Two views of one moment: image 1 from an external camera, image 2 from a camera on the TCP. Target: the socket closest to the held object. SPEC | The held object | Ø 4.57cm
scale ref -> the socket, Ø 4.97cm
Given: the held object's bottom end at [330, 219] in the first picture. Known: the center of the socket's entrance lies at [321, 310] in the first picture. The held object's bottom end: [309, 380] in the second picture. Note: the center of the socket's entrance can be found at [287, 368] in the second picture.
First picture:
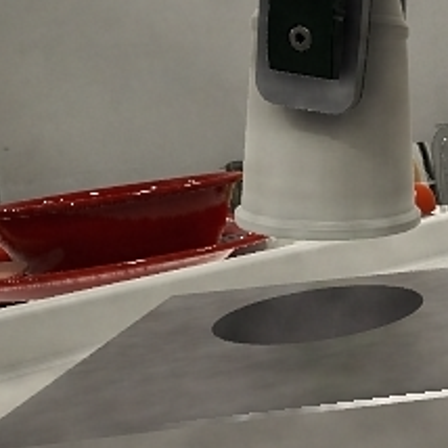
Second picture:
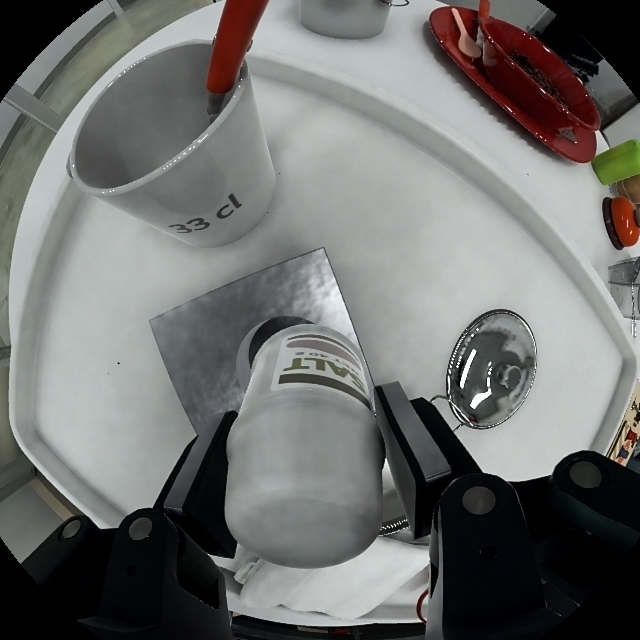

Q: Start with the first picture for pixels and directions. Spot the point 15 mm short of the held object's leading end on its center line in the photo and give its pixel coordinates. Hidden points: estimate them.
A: [331, 161]
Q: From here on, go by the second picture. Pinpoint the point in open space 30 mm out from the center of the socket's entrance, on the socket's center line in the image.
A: [280, 388]
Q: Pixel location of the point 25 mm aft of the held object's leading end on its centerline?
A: [306, 413]
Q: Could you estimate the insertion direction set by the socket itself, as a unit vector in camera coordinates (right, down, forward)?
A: [-0.04, -0.06, 1.00]
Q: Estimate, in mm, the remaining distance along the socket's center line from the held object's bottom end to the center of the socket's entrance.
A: 20.7 mm
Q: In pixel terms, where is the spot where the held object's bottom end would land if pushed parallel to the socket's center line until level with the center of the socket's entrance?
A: [309, 368]
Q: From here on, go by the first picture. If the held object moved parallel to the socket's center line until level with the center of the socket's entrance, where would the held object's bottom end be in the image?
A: [339, 299]
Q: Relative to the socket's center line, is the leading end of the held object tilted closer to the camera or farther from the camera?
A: farther
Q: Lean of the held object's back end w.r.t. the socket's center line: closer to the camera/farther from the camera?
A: closer
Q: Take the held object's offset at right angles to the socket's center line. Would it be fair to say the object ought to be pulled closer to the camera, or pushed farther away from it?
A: pulled
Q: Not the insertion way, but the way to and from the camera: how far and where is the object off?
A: 9.1 mm too far from the camera
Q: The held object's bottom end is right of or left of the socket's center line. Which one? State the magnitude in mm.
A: 4.6 mm right
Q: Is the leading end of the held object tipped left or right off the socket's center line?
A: left
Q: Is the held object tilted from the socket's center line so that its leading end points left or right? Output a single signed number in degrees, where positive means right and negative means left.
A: -6
